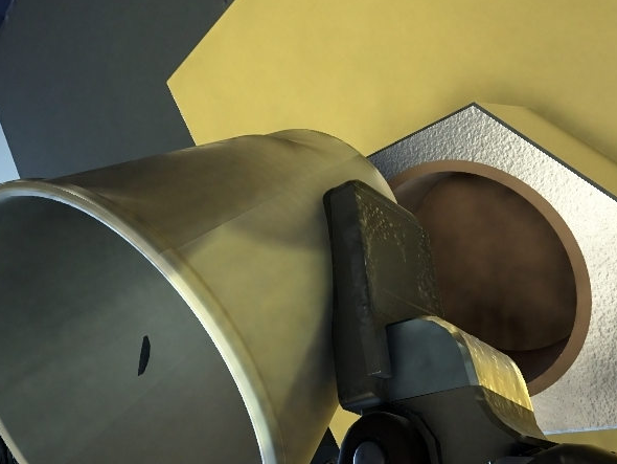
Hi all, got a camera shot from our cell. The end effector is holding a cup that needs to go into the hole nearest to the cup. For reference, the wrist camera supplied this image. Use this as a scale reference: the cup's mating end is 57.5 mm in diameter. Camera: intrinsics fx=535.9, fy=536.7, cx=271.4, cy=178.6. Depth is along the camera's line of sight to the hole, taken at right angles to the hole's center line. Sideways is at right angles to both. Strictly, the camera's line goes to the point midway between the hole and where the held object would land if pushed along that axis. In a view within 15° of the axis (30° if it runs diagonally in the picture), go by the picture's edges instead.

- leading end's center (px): (313, 222)
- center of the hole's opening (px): (454, 281)
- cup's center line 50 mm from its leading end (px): (183, 324)
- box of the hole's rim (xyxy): [360, 171, 575, 392]
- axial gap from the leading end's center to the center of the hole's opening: 35.6 mm
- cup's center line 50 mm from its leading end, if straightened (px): (150, 261)
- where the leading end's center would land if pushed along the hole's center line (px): (381, 206)
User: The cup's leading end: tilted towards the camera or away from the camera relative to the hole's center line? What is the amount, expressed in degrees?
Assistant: away, 1 deg
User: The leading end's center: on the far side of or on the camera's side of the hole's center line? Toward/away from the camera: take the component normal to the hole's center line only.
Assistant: far side
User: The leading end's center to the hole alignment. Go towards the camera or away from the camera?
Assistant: towards
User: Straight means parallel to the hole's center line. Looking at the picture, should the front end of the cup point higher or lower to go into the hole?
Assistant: lower
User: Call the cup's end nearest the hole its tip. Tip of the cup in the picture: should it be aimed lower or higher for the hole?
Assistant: lower
